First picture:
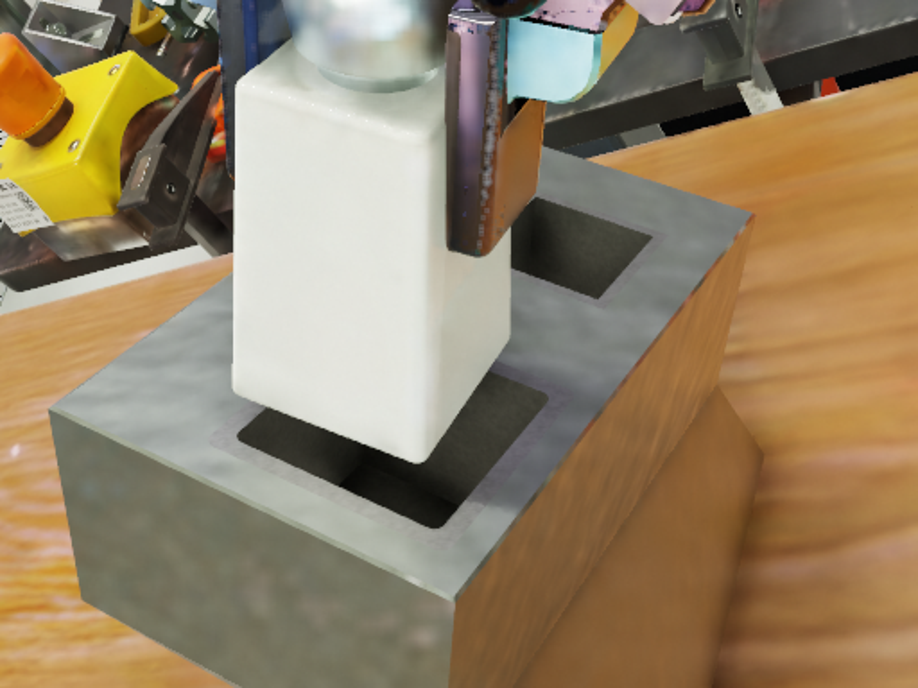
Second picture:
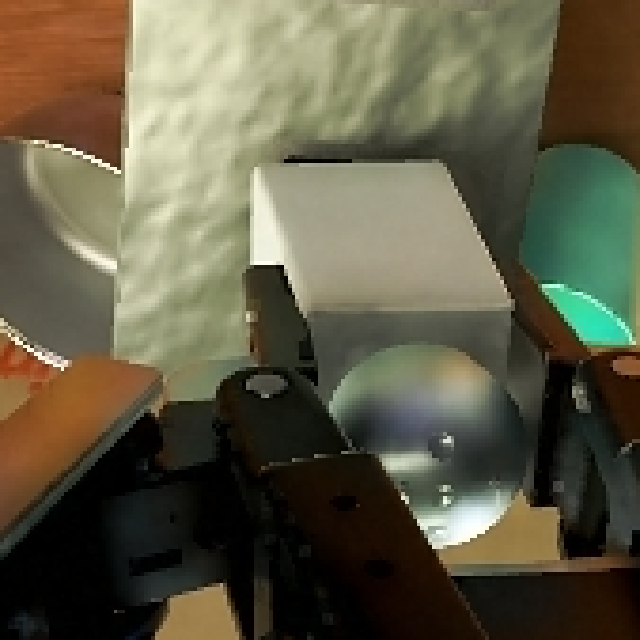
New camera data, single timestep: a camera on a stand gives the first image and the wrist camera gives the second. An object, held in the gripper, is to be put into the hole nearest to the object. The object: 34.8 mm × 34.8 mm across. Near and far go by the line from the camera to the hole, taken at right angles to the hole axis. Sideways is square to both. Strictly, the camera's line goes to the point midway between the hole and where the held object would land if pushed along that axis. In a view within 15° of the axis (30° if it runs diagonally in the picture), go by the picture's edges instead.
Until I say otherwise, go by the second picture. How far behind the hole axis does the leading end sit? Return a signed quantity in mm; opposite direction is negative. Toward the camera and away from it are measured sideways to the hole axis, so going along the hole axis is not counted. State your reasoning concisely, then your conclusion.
The second picture: leading end at (345, 251), hole at (373, 261)
The first picture: leading end at (375, 365), hole at (397, 416)
Let g be the gap along the axis, d the offset away from the second picture's camera, and s the offset to the right in the second picture
s ≈ -4.1 mm
In the second picture it looks -3.9 mm out along the axis: 0.35 g + 0.94 d + 0.03 s = -3.9
In the first picture it looks 8.4 mm out along the axis: 0.76 g - 0.65 d - 0.01 s = 8.4
Solving: g = 5.7 mm, d = -6.2 mm
Answer: -6.2
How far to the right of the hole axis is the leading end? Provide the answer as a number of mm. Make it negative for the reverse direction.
-4.1
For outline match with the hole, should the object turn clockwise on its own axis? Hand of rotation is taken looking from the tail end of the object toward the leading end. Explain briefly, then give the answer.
Across its leading end, its midline runs from (251, 253) to (438, 249)
Matched to the hole, that would run from (251, 246) to (437, 256)
So it's rolled about 5° anticlockwise
Answer: Yes
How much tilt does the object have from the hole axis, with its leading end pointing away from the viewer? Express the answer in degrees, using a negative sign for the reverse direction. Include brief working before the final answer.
If it were straight, the object would be seen about 19° from end-on
It's seen about 24° from end-on
Its tail end leans 24 - 19 = 5° away from the viewer, so its leading end points toward the viewer
Answer: -5
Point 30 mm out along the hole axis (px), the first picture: (402, 265)
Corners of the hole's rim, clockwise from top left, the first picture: (231, 438), (363, 321), (552, 396), (438, 532)
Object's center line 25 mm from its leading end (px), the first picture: (376, 245)
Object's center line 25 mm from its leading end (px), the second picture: (367, 308)
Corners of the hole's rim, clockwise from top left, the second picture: (282, 155), (488, 170), (459, 360), (264, 348)
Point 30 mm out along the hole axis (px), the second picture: (401, 317)
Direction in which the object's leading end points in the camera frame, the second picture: [-0.04, -0.38, 0.92]
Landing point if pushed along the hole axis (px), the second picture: (341, 242)
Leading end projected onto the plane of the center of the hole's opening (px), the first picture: (374, 391)
